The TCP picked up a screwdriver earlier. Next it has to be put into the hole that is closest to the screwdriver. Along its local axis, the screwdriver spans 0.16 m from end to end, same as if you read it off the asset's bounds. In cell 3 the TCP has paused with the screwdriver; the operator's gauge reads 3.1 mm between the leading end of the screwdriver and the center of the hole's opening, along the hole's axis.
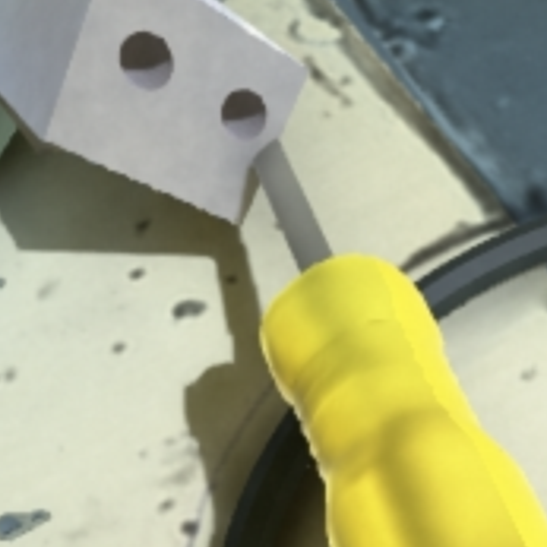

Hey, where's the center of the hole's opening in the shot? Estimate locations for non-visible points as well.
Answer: [244, 115]
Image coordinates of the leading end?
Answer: [264, 149]
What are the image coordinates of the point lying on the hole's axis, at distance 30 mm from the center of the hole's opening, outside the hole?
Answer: [330, 189]
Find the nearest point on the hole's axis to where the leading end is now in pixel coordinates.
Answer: [252, 122]
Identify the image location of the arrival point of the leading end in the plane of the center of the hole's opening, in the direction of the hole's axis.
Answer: [256, 142]
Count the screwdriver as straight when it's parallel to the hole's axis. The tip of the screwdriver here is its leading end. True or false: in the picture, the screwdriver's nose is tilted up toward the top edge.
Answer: True
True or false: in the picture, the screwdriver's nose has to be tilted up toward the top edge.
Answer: False
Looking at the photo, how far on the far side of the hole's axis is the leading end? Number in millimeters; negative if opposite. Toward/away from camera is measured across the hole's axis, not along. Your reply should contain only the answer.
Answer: 4.5
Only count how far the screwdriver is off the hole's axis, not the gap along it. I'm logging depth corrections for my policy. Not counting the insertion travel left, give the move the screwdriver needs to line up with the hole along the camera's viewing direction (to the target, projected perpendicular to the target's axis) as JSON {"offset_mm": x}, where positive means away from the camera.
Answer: {"offset_mm": -4.5}
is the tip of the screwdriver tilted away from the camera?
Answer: yes
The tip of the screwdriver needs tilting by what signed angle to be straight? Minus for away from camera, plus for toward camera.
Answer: +3°
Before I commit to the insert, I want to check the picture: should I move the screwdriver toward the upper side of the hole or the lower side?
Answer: Move it toward the upper side in the picture.
